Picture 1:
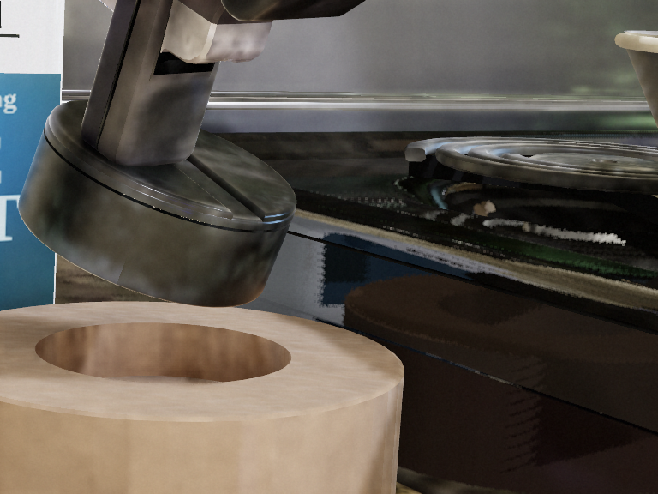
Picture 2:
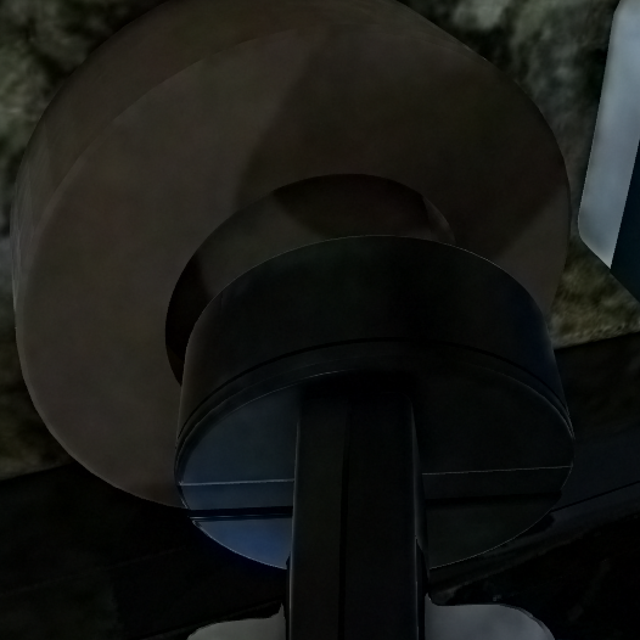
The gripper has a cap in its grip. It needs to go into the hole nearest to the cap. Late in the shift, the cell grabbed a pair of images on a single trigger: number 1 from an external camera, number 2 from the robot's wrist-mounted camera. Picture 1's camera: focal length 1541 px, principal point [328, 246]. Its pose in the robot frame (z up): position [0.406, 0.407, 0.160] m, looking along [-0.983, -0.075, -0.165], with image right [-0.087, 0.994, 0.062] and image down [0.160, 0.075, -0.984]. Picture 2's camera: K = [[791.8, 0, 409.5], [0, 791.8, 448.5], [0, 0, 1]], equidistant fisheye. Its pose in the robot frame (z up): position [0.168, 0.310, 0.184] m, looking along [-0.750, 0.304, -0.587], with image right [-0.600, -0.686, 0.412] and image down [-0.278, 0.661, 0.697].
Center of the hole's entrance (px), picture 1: [164, 350]
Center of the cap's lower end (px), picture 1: [142, 245]
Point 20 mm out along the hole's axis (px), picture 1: [168, 261]
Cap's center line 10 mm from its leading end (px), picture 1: [158, 203]
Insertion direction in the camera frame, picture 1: [-0.06, 0.98, 0.17]
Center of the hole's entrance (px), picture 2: [319, 314]
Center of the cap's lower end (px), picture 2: [368, 370]
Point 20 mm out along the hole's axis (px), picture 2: [361, 387]
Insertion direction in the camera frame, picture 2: [-0.41, -0.70, 0.59]
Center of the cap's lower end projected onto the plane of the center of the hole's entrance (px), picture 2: [315, 282]
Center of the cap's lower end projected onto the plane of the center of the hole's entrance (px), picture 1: [137, 355]
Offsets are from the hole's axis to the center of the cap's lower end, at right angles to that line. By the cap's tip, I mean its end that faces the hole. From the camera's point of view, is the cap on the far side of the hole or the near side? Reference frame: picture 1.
The near side
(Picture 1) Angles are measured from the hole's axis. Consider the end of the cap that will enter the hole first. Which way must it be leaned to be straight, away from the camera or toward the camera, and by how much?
Toward the camera, 11°
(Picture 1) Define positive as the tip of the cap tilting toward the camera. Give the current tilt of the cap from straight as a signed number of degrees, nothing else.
-11
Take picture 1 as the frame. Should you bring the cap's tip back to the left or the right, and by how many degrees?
The right, 17°
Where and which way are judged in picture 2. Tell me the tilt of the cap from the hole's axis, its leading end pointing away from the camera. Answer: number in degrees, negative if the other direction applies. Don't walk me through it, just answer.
0
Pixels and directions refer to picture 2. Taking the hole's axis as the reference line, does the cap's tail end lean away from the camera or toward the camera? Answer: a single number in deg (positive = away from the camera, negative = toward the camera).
0
